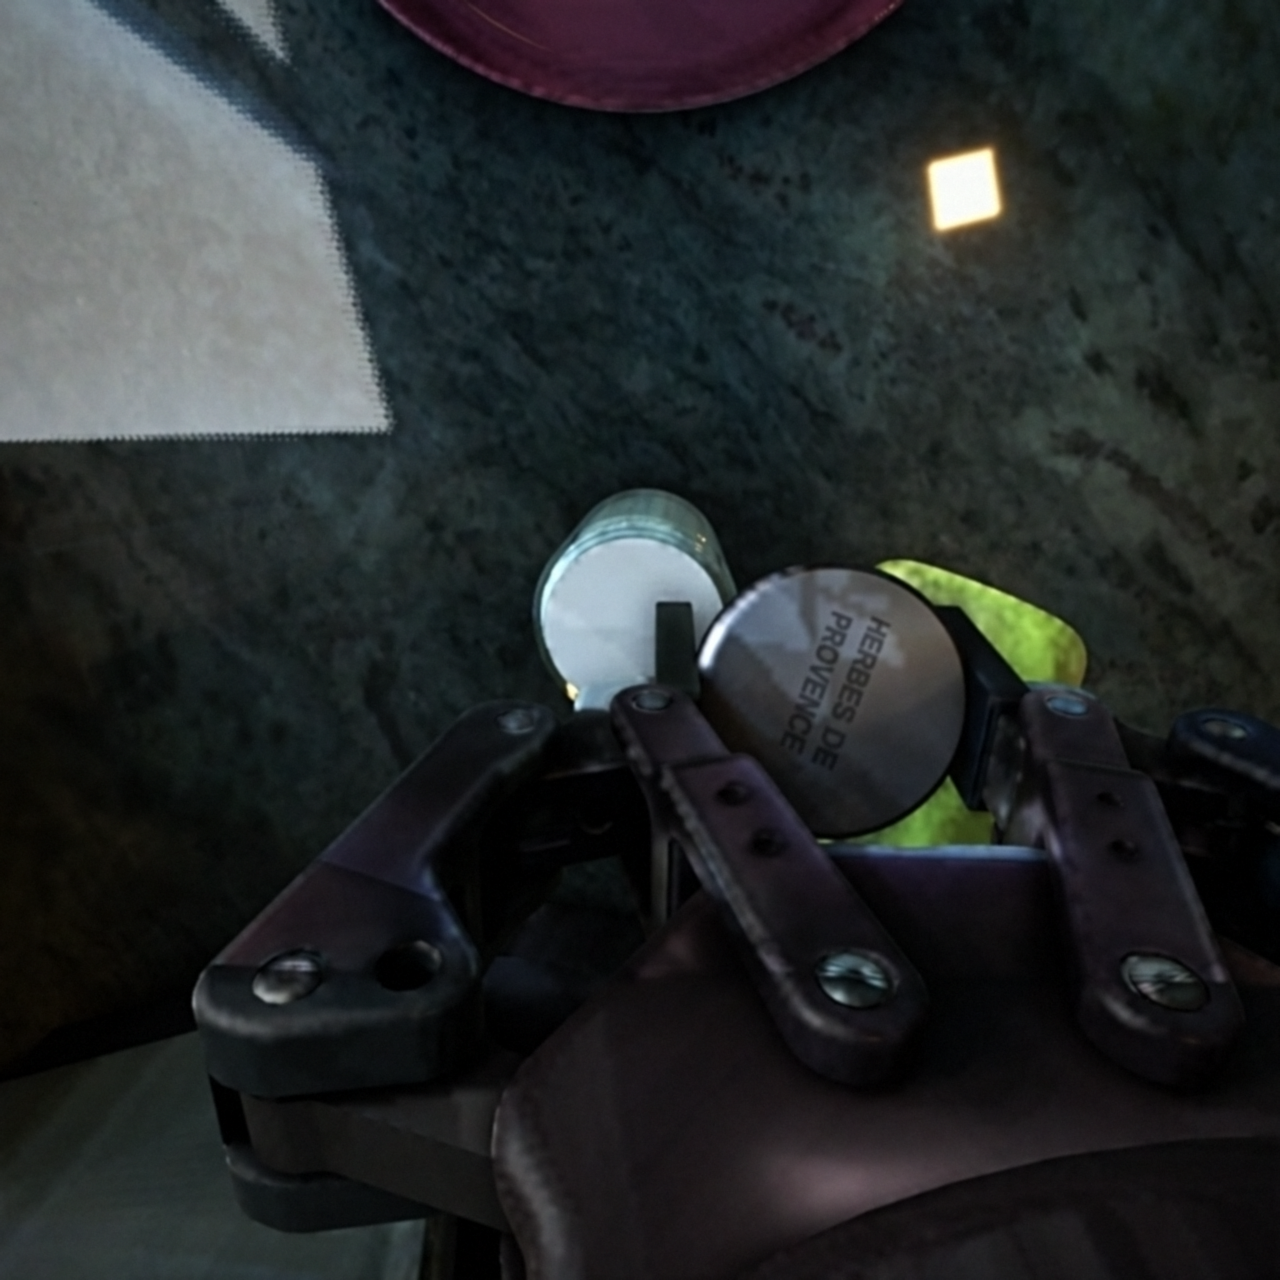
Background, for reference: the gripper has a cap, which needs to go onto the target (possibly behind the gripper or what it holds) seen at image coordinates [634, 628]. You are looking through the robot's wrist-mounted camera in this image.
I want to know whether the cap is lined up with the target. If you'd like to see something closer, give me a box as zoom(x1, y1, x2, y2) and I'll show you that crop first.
zoom(370, 300, 1120, 1050)
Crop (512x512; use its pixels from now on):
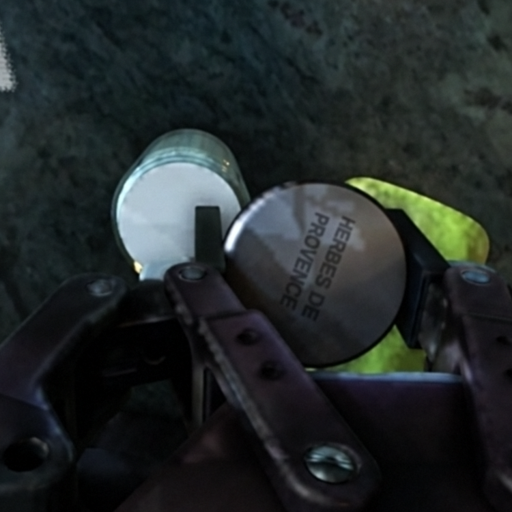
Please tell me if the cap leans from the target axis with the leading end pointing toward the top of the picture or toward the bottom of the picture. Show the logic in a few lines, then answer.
Leading end at [305, 268]
10 mm back along its center line: [312, 271]
If it were straight, that would be at [312, 280]
The difference has a component of 8.8 px toward the top of the picture
At about 3.99 px/mm, that's 8.8 / 3.99 = 2.2 mm
Its tail end leans asin(2.2 / 10) = 13° that way, so its leading end points toward the bottom of the picture
=> down
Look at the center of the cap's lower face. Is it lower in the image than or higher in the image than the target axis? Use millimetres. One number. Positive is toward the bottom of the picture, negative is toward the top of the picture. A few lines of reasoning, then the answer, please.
Leading end at [305, 268], target at [180, 223]
Gap along the axis ≈ 25.9 mm
Pushed straight on, it lands at [290, 243]
Its miss has a component of 18.4 px toward the bottom of the picture
Scale that way ≈ 3.27 px/mm
Offset = 18.4 / 3.27 = 5.6 mm
=> +5.6
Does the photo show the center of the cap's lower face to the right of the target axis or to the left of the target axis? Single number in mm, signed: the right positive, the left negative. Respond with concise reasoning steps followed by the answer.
Leading end at [305, 268], target at [180, 223]
Gap along the axis ≈ 25.9 mm
Pushed straight on, it lands at [290, 243]
Its miss has a component of 110.7 px to the right
Scale that way ≈ 3.37 px/mm
Offset = 110.7 / 3.37 = 32.8 mm
=> +32.8
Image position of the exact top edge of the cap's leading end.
[306, 180]
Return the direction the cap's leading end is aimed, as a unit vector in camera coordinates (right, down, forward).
[0.02, -0.01, 1.00]
